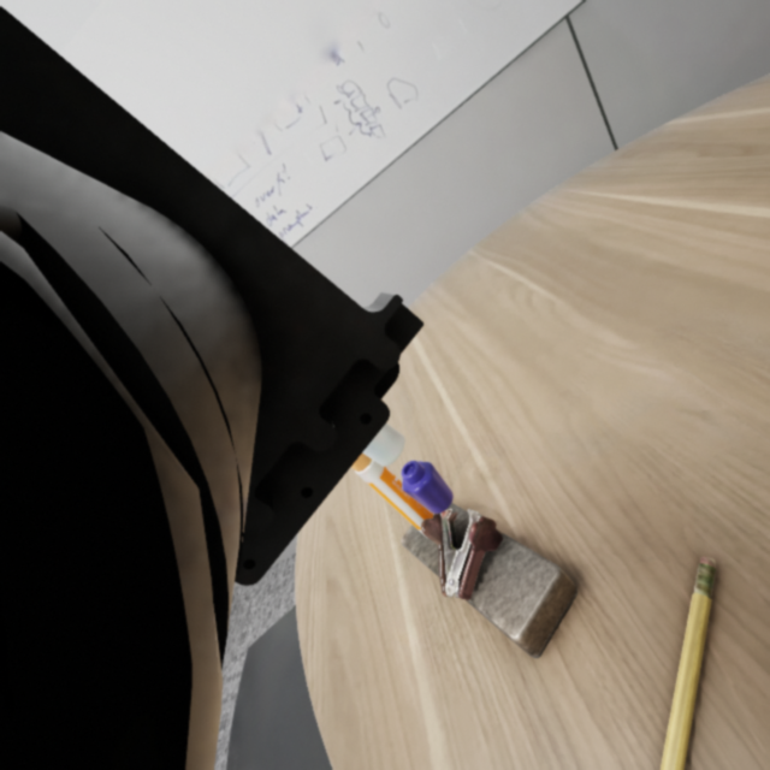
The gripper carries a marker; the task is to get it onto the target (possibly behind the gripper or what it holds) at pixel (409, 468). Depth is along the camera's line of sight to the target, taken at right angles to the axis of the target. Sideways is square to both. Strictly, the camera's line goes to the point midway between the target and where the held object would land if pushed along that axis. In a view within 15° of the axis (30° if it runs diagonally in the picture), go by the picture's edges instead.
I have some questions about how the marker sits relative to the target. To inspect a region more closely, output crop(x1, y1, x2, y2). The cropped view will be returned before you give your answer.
crop(340, 400, 470, 530)
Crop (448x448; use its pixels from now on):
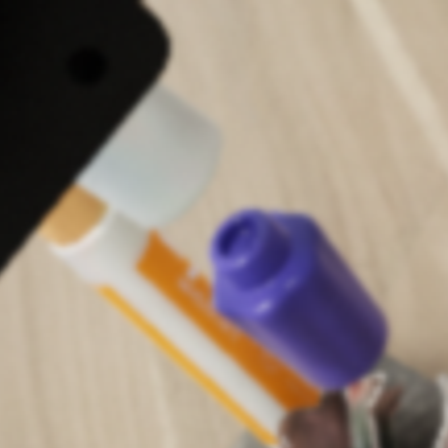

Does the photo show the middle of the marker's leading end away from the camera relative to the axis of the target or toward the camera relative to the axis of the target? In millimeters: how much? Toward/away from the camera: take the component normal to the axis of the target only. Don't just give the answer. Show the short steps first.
Leading end at x=178, y=172, target at x=237, y=236
Gap along the axis ≈ 16.9 mm
Pushed straight on, it lands at x=248, y=243
Its miss has a component of 12.6 px toward the camera
Scale that way ≈ 4.31 px/mm
Offset = 12.6 / 4.31 = 2.9 mm
Answer: Toward, 2.9 mm

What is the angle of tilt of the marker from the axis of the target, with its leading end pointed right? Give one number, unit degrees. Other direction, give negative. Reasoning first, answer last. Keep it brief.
Leading end at x=178, y=172
10 mm back along its center line: x=124, y=136
If it were straight, that would be at x=134, y=128
The difference has a component of 12.5 px left
At about 7.48 px/mm, that's 12.5 / 7.48 = 1.7 mm
Its rear end leans asin(1.7 / 10) = 10° that way, so its leading end points right
Answer: 10

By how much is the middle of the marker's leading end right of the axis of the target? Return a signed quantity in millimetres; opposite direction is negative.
0.5
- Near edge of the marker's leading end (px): x=201, y=197
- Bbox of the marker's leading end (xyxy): [135, 117, 224, 230]
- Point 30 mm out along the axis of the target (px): x=110, y=109
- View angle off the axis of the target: 53 degrees
